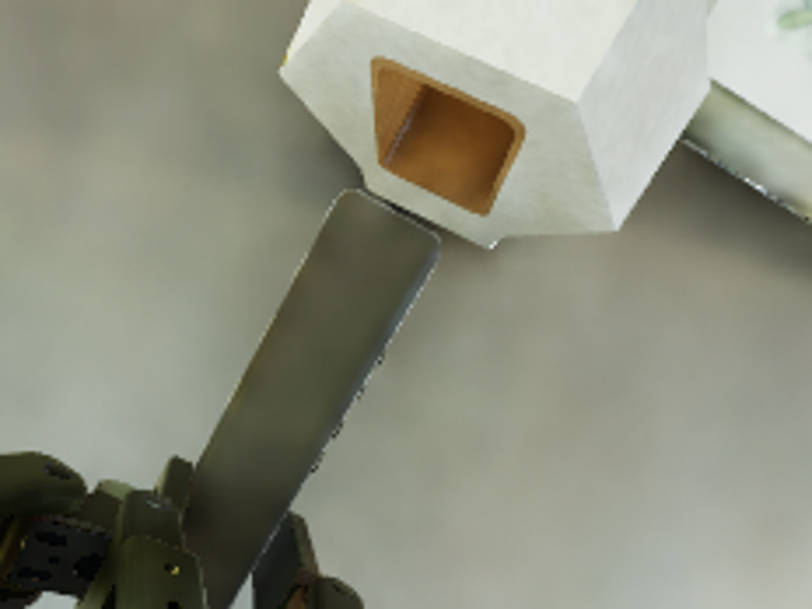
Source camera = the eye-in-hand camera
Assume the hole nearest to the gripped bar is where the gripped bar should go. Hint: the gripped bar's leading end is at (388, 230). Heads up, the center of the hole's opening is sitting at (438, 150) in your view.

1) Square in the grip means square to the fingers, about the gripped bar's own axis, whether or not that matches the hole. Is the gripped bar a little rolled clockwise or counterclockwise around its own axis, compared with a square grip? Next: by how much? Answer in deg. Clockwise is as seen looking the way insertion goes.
12° counterclockwise
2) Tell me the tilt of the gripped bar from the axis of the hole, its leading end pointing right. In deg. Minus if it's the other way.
1
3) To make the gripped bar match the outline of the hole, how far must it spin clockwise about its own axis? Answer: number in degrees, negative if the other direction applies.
-8
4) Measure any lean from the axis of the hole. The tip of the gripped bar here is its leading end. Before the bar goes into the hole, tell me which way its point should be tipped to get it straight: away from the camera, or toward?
Away
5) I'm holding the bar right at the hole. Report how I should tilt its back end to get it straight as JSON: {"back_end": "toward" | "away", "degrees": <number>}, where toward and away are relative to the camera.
{"back_end": "toward", "degrees": 2}
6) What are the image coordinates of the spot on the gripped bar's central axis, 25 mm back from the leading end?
(336, 323)
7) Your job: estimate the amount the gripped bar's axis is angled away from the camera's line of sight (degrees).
78
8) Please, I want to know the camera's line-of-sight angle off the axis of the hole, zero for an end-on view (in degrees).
70
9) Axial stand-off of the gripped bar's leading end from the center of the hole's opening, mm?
20.1 mm
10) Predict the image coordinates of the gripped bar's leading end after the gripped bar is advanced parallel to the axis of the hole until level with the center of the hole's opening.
(433, 148)
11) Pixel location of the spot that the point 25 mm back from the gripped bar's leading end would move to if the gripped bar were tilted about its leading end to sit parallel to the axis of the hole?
(337, 324)
